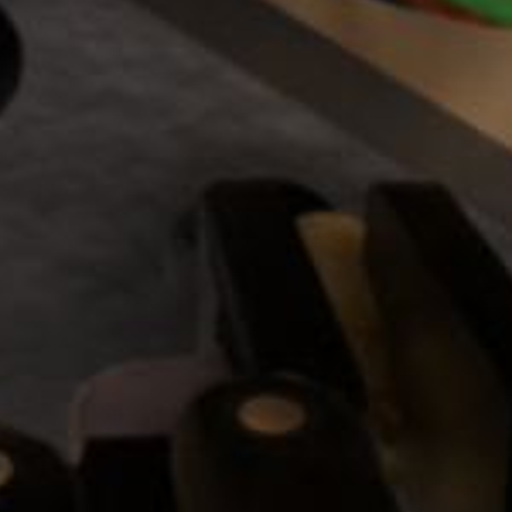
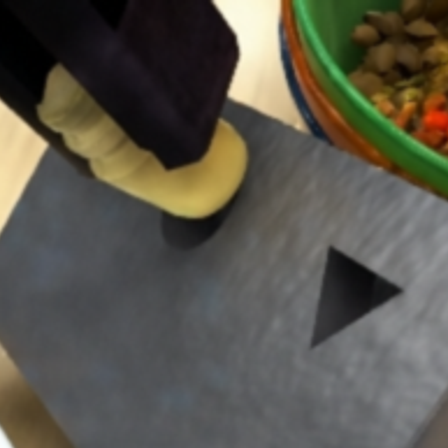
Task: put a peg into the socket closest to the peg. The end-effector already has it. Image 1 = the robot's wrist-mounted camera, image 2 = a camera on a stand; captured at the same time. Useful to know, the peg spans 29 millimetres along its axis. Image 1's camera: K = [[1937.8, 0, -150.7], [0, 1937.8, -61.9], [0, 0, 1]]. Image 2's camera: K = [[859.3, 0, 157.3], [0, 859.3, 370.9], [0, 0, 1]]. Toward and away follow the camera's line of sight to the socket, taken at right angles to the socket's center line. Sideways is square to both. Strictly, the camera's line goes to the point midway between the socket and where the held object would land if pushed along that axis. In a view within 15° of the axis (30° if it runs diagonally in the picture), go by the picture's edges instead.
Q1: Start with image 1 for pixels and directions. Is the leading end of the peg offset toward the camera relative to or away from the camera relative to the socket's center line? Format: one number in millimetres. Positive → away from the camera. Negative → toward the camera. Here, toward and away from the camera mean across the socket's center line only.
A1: -0.3
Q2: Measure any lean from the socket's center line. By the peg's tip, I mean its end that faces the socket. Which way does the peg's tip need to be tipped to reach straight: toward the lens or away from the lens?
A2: Away from the lens, by 3°.
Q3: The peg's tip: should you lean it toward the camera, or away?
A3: away
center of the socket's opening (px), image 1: (254, 254)
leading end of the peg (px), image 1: (317, 264)
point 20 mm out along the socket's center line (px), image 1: (265, 398)
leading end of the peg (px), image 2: (215, 176)
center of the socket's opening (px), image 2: (199, 197)
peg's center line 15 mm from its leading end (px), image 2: (139, 134)
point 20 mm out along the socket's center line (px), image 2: (99, 138)
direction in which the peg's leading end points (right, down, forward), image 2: [0.72, 0.23, 0.65]
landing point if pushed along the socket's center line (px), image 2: (226, 183)
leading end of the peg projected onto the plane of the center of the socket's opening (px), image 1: (315, 248)
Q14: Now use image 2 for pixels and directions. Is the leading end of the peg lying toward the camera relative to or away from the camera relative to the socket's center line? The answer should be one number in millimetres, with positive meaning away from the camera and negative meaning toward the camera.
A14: -4.0
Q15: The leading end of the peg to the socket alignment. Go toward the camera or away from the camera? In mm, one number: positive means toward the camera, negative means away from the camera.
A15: -4.0
